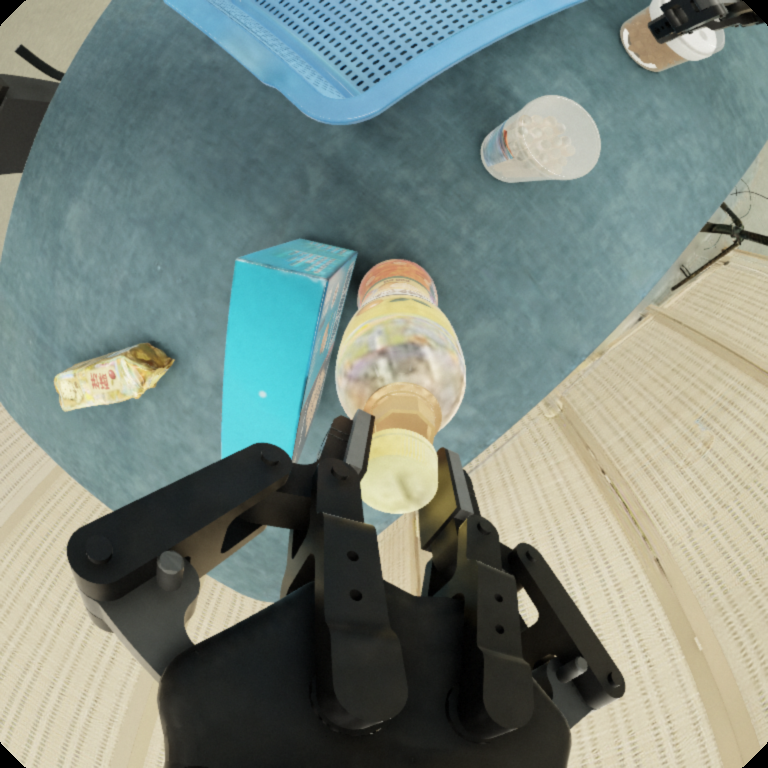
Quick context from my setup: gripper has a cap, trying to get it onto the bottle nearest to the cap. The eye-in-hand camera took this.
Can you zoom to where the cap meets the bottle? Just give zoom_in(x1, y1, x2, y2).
zoom_in(350, 380, 480, 510)
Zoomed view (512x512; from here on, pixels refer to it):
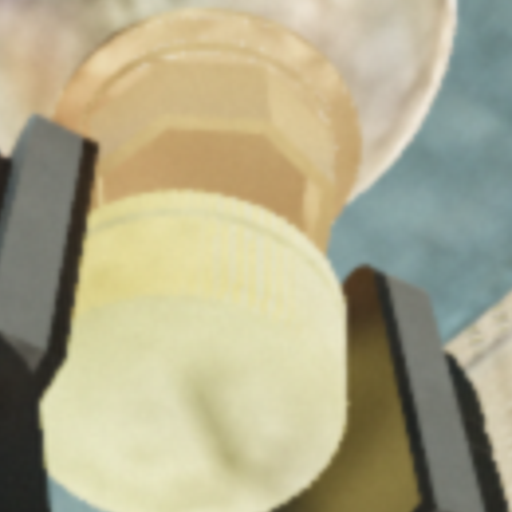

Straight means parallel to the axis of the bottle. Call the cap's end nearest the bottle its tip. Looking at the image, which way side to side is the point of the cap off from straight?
Right

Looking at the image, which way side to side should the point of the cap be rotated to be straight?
Left

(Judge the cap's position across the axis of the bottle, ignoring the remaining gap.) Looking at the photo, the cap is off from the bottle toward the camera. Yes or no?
No

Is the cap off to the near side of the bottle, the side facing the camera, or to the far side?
far

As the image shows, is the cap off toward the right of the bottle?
No

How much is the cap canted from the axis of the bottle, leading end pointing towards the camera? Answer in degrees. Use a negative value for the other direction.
1
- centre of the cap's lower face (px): (186, 319)
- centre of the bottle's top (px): (207, 223)
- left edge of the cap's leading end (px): (28, 312)
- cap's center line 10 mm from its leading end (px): (179, 390)
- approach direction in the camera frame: [0.04, -0.45, 0.89]
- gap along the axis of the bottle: 3.2 mm
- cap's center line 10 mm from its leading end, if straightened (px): (184, 389)
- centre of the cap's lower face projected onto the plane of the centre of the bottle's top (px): (186, 299)
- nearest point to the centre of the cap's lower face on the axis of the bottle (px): (207, 243)
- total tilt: 3°
